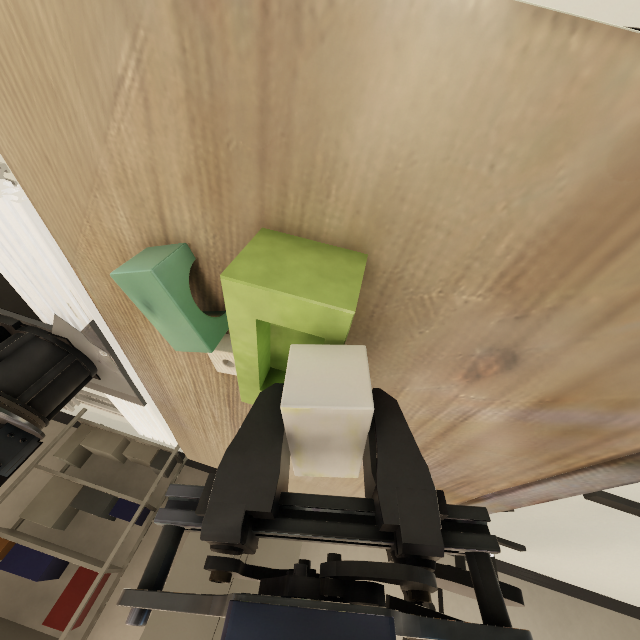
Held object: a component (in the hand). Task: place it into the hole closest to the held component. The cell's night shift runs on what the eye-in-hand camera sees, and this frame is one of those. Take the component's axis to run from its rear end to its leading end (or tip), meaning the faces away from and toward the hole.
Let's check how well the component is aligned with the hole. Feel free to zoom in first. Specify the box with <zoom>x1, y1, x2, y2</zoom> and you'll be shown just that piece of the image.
<zoom>180, 210, 520, 550</zoom>
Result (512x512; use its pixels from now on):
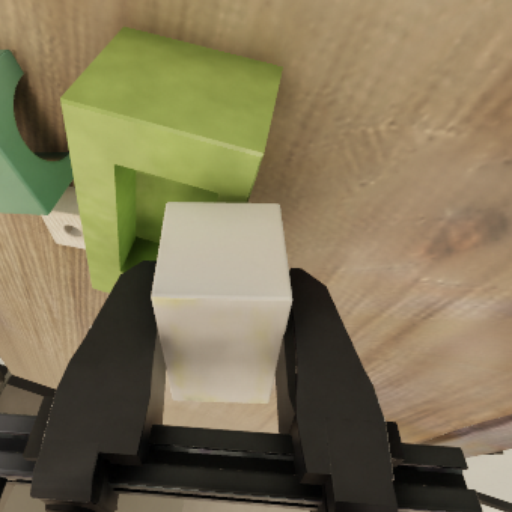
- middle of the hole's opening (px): [160, 239]
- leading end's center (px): [222, 268]
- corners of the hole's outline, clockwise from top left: [113, 163], [218, 193], [194, 294], [120, 271]
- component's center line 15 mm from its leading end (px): [221, 312]
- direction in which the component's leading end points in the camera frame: [0.03, -0.66, 0.75]
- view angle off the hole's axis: 58 deg
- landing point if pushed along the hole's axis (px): [226, 252]
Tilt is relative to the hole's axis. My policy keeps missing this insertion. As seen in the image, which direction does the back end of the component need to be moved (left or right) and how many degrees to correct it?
Left, 11 degrees
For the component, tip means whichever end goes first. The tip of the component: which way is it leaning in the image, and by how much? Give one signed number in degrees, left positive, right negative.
11°
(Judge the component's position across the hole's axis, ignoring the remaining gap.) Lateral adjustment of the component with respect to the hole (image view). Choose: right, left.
Left
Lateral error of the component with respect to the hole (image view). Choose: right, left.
Right
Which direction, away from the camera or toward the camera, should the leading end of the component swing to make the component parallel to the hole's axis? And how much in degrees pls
6 deg toward
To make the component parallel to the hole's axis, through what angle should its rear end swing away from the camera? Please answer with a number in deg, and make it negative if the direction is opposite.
6
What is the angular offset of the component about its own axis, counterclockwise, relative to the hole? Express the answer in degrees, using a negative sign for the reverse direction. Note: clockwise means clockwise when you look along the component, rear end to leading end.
9
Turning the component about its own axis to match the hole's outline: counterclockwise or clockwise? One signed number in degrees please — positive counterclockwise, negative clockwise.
-9
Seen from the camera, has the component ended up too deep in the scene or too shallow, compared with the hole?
Too shallow
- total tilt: 12 deg
